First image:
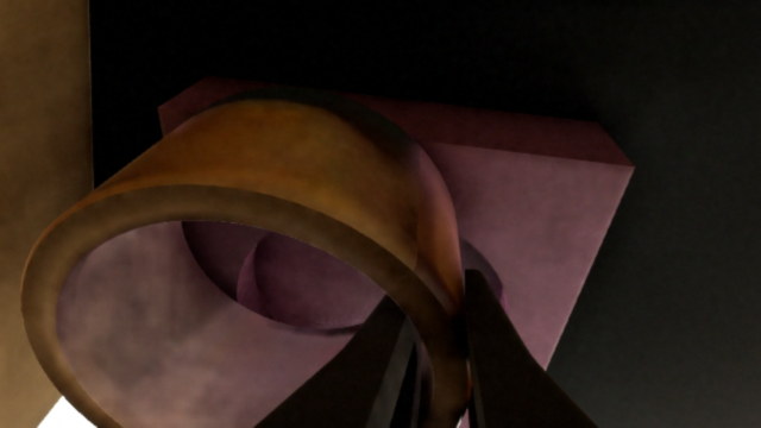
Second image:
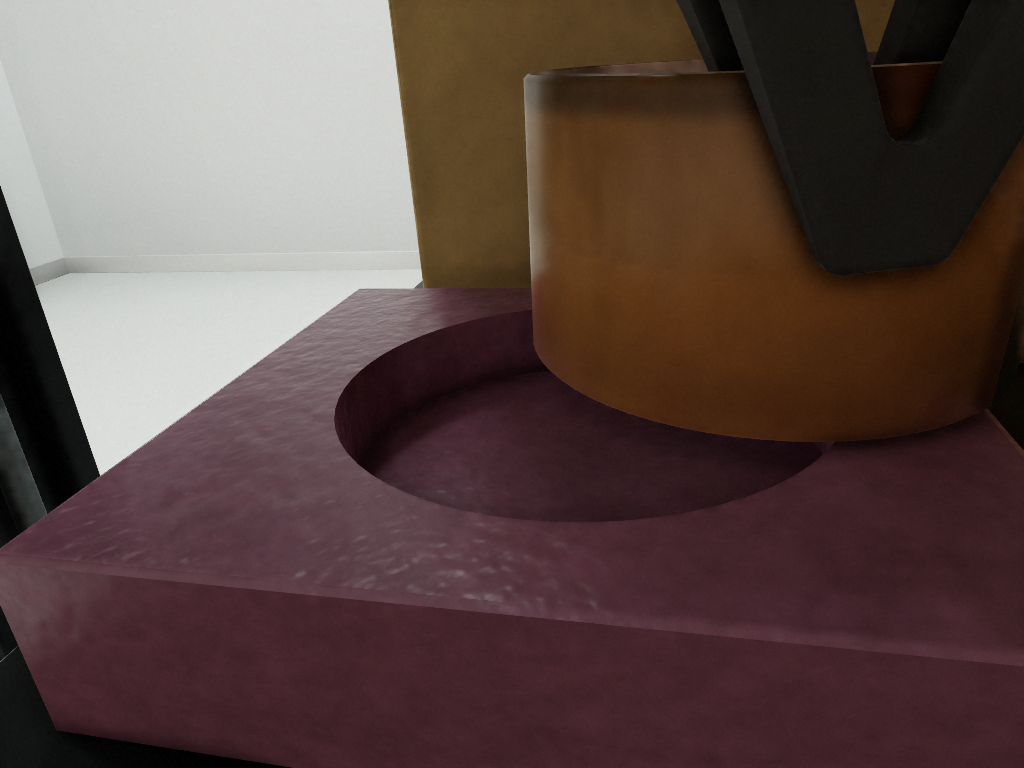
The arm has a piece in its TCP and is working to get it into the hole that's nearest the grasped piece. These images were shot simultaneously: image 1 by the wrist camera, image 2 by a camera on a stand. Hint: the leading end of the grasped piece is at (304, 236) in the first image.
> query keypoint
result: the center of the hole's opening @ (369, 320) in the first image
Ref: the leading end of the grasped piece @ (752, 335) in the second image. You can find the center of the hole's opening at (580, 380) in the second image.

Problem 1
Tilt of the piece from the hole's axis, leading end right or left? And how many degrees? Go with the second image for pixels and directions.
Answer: Left, 1°
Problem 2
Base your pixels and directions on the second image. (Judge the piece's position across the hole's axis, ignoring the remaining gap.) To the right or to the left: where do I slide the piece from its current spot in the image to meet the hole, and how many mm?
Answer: To the left, 30.4 mm
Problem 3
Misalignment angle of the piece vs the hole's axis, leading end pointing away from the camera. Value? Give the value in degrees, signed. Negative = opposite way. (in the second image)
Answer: 1
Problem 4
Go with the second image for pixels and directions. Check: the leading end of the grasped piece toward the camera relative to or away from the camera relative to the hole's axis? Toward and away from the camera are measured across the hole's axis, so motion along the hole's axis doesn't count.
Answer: Away
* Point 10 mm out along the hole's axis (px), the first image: (365, 345)
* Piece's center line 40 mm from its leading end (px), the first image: (258, 347)
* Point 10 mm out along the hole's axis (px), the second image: (579, 326)
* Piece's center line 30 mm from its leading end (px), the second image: (768, 172)
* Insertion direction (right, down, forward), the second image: [0.07, 0.91, 0.40]
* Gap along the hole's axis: 1.4 mm
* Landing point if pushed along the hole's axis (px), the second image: (752, 341)
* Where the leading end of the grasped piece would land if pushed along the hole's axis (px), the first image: (305, 233)
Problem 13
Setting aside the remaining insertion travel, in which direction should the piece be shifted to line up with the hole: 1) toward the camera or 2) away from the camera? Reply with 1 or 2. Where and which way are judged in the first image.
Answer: 2
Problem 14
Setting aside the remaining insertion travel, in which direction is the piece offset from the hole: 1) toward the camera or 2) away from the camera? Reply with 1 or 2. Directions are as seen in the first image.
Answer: 1
